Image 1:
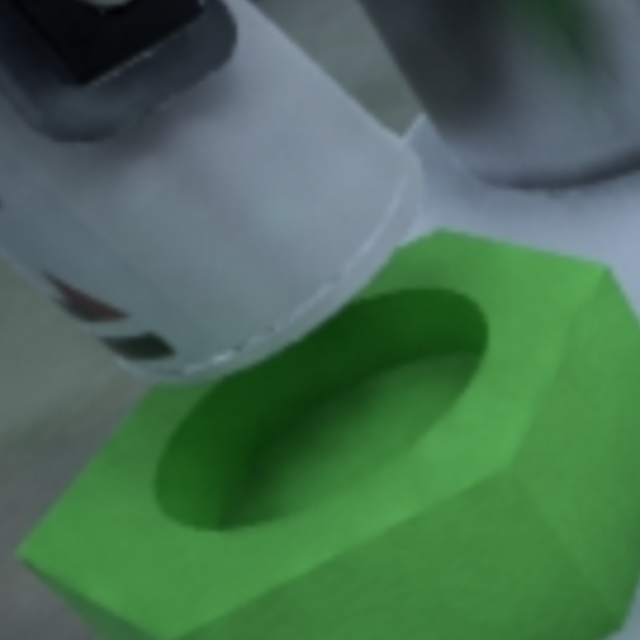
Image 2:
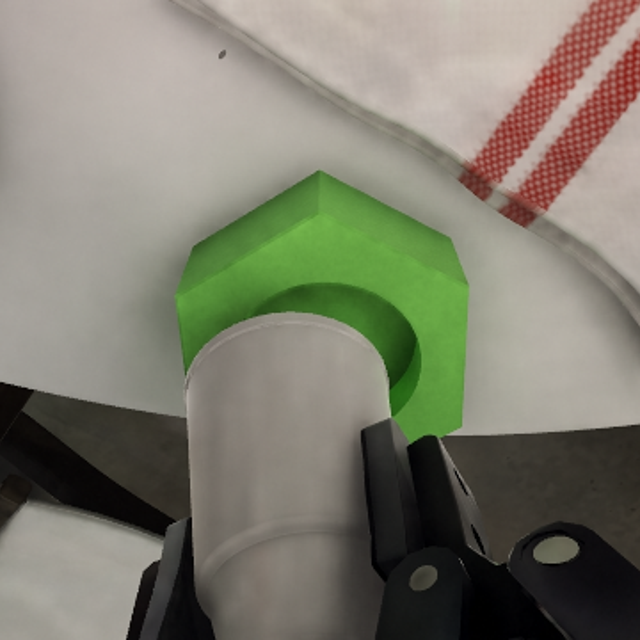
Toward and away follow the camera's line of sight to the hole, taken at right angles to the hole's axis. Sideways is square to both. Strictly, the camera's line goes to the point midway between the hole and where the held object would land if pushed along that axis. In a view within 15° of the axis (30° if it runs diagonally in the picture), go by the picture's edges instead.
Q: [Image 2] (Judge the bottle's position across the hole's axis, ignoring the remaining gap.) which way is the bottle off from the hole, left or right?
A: left

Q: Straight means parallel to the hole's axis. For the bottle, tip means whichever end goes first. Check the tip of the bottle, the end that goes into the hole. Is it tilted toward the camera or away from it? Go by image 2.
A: Toward the camera

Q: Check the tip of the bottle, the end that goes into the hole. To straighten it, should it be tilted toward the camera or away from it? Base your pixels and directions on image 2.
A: Away from it

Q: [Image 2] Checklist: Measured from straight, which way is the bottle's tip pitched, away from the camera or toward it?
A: The tip is pitched 7° toward the camera.

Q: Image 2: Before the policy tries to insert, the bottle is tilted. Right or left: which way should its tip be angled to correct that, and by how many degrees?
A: Right, 5 degrees

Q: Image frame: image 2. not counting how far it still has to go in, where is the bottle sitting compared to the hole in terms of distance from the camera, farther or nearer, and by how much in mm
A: nearer, 3 mm
